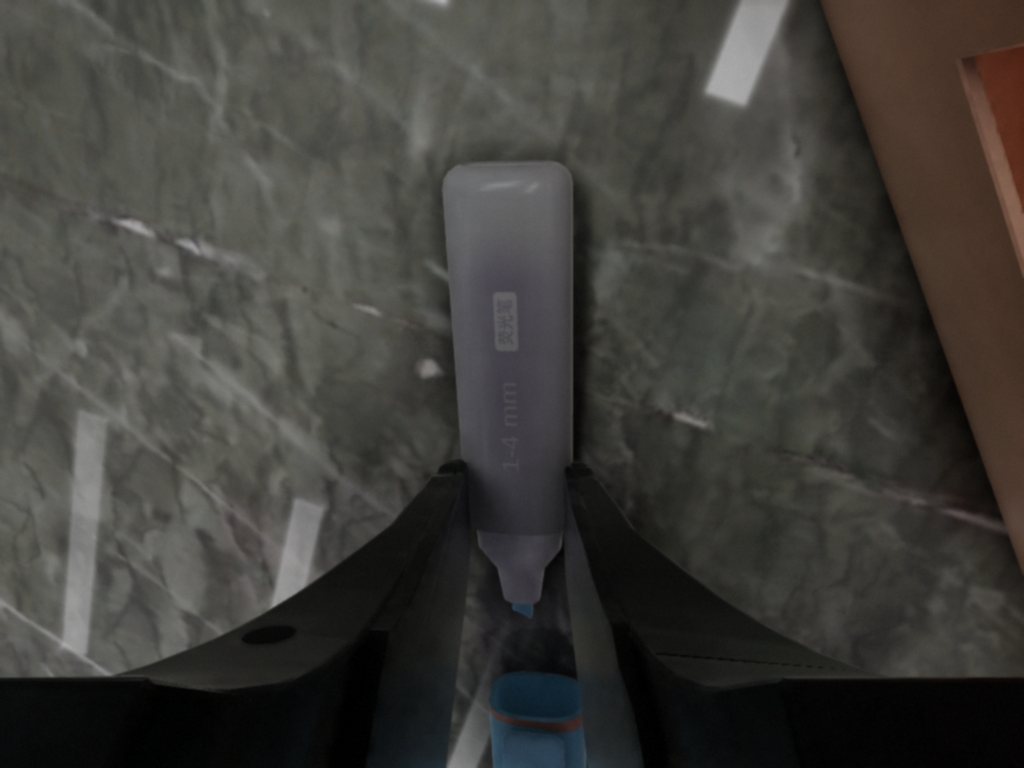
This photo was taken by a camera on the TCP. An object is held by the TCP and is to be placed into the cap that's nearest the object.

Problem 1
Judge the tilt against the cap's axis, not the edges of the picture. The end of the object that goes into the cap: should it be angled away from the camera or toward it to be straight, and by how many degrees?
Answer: Toward the camera, 3°
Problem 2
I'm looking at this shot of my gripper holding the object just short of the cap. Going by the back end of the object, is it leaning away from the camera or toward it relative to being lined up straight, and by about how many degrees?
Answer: Toward the camera, 3°
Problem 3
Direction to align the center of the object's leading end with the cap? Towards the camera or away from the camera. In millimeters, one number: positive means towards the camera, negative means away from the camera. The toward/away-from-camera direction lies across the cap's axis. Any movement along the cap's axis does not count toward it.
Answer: 3
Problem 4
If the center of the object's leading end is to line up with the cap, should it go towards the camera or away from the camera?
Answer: Towards
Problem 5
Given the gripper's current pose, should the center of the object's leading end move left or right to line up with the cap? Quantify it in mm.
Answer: Right, 2 mm
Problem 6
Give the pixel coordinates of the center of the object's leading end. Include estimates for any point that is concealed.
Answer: x=526, y=615
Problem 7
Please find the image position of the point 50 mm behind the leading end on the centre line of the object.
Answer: x=520, y=424
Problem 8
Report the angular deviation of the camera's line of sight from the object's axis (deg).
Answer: 48°
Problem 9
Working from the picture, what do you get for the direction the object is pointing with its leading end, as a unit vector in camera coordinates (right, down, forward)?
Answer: [0.03, 0.92, 0.39]
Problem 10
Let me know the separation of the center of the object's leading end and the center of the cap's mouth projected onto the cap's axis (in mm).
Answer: 21 mm
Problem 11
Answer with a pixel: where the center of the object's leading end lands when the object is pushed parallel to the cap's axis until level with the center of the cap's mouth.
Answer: x=529, y=686
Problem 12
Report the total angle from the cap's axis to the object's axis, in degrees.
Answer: 3°
